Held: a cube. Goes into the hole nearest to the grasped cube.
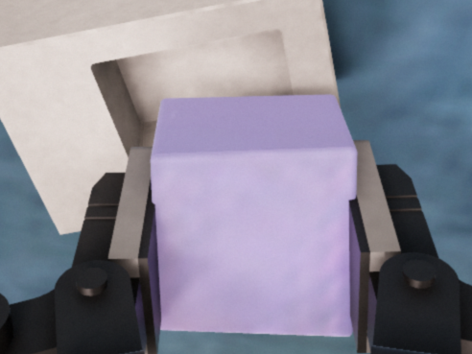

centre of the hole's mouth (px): [204, 113]
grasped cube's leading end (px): [249, 173]
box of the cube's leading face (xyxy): [160, 93, 336, 249]
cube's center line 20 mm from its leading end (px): [251, 210]
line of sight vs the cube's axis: 21°
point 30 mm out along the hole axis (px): [208, 213]
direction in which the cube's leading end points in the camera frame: [0.04, -0.20, 0.98]
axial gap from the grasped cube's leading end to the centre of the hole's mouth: 17.3 mm
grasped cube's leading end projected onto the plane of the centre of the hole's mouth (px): [244, 119]
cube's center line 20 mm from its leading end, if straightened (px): [256, 247]
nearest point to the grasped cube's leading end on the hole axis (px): [206, 168]

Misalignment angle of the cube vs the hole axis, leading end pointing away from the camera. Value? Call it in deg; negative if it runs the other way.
+27

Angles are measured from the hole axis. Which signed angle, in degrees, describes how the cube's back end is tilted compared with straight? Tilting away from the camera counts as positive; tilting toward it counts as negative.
-27°

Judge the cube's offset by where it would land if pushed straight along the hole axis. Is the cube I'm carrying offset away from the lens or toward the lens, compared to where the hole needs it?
It's offset away from the lens.

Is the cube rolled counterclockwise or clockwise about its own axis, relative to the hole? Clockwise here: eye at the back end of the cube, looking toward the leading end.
clockwise

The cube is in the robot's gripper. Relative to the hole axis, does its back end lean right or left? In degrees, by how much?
2° left

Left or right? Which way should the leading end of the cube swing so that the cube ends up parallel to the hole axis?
left

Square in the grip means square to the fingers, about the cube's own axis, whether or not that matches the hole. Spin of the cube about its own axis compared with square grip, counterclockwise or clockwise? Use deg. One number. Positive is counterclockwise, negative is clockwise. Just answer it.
0
